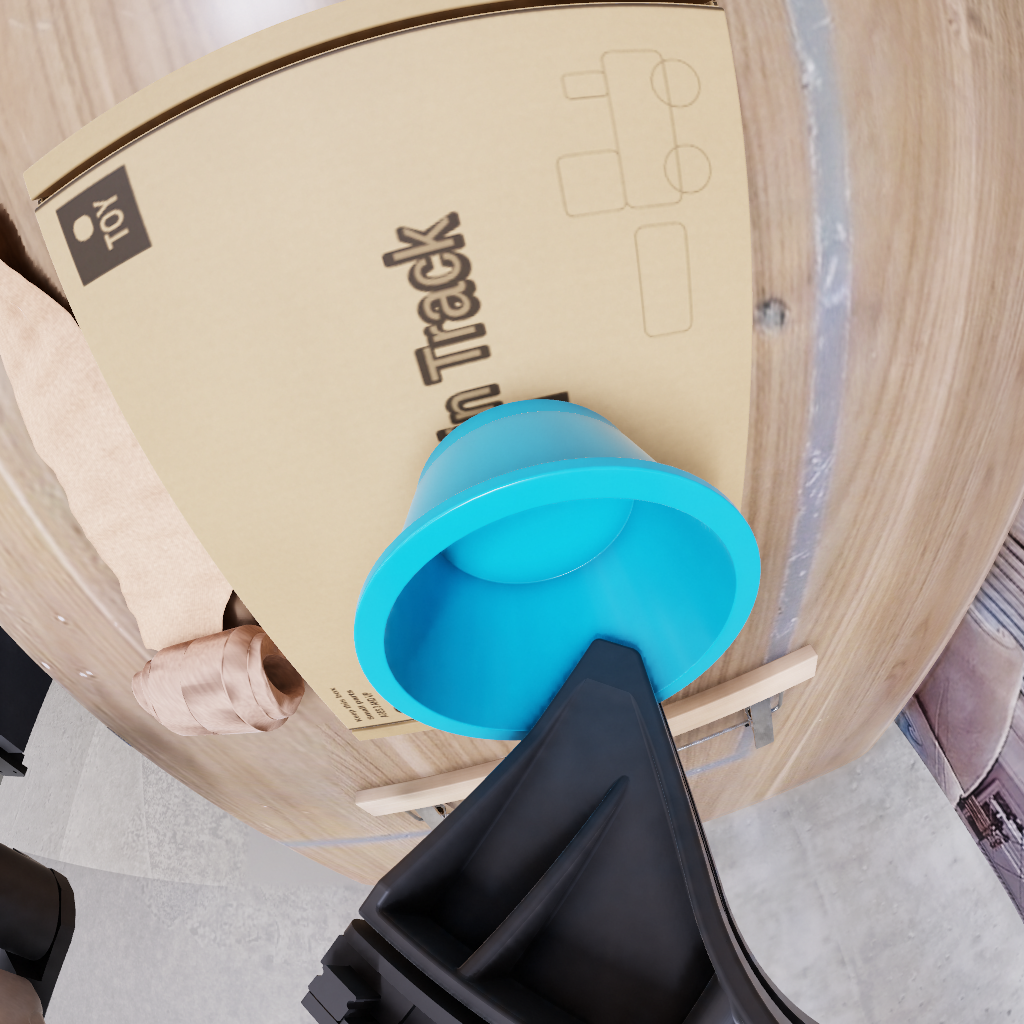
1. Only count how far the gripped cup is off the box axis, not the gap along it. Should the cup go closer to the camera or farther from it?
Closer

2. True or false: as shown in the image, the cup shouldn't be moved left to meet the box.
False

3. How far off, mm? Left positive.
-14.0 mm
